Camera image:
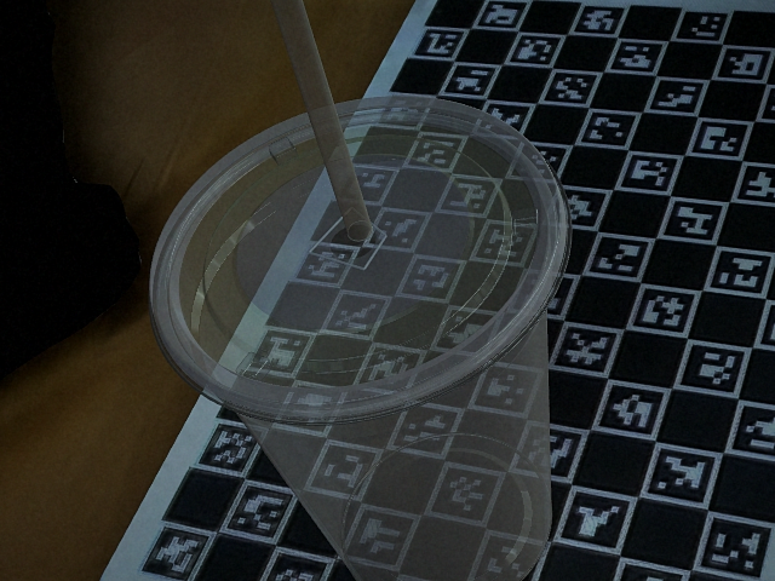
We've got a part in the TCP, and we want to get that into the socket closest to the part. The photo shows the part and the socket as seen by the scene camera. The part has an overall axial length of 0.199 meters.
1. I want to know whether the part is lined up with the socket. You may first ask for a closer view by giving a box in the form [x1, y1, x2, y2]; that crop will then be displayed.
[250, 110, 460, 320]
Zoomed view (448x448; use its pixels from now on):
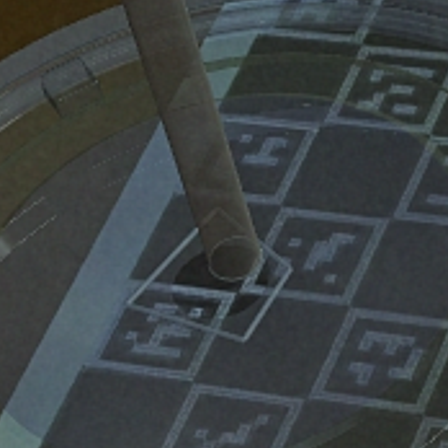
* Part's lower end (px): (235, 259)
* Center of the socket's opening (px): (208, 273)
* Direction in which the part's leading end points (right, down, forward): [0.17, 0.56, 0.81]
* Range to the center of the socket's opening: 34.4 cm
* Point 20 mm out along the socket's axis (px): (166, 144)
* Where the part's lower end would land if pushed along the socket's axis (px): (243, 285)
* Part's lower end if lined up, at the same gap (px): (199, 247)
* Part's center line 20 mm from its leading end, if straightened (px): (193, 126)
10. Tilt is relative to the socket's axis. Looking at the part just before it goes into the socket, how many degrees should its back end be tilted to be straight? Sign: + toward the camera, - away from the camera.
-7°
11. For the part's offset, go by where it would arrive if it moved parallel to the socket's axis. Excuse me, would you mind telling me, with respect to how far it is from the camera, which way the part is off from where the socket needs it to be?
Too near the camera
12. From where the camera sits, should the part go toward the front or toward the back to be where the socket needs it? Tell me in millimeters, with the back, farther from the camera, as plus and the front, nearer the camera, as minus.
+3.4 mm
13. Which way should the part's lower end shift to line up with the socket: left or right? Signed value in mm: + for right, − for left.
-3.3
